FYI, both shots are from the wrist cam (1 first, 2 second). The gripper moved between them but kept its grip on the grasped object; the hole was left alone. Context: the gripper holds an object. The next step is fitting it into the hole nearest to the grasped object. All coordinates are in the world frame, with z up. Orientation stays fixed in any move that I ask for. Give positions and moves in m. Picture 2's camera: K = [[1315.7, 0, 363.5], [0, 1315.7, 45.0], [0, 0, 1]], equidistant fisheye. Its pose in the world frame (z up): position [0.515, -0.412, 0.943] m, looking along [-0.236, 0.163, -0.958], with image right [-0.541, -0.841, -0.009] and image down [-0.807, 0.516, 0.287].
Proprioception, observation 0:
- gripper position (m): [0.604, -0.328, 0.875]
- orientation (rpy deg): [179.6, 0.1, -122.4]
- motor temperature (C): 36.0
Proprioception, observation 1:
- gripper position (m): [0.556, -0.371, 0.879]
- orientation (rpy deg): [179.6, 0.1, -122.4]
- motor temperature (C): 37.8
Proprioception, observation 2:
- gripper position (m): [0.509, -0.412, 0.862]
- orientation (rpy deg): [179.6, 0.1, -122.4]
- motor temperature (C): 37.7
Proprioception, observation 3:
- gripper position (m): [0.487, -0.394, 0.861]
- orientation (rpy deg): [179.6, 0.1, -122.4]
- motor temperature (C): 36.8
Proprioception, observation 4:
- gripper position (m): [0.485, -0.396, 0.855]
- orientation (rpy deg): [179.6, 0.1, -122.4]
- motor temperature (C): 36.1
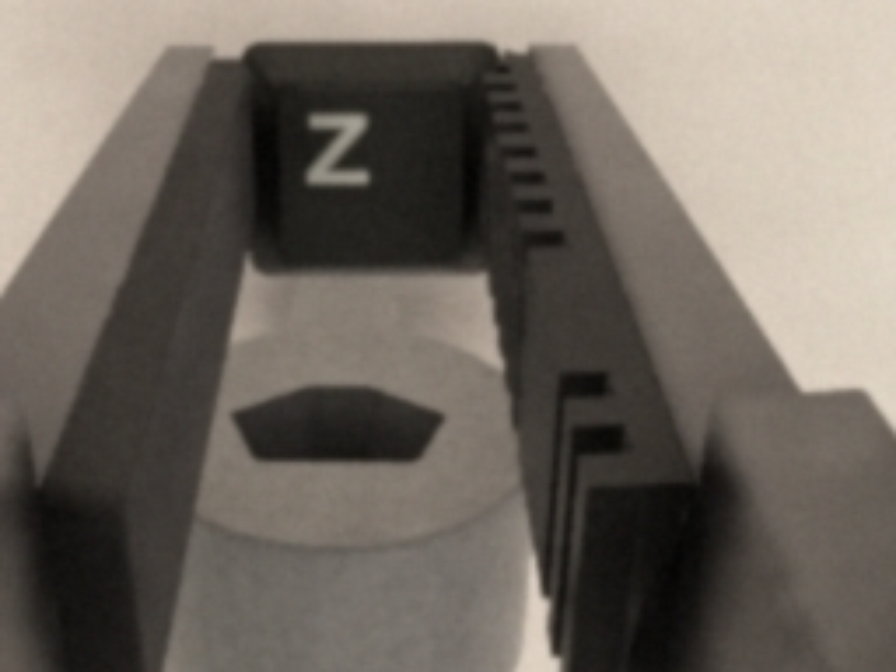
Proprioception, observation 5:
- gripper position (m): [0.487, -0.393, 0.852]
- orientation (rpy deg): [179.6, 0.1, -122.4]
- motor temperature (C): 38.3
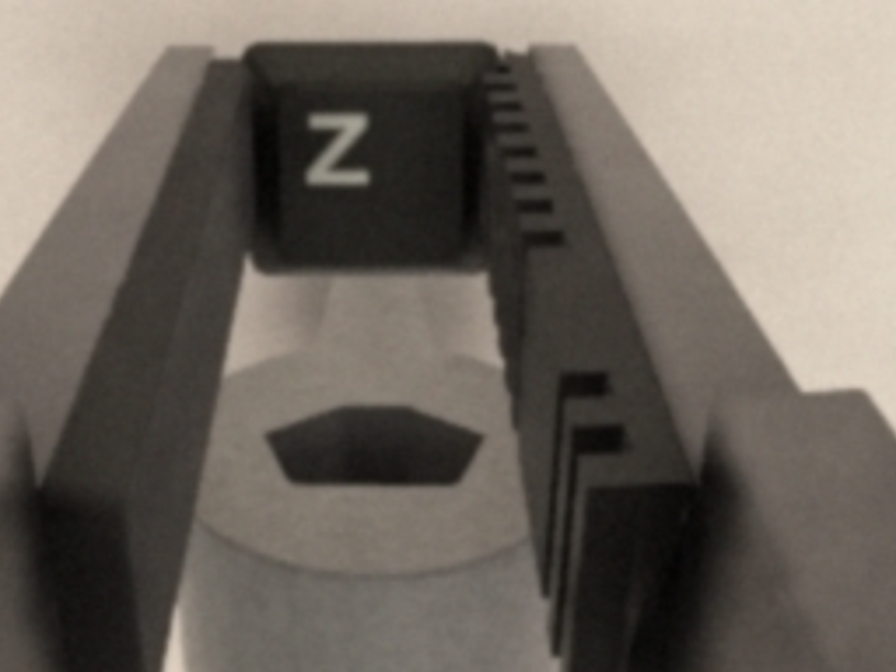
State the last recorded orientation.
[179.6, 0.1, -122.4]
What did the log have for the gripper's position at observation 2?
[0.509, -0.412, 0.862]
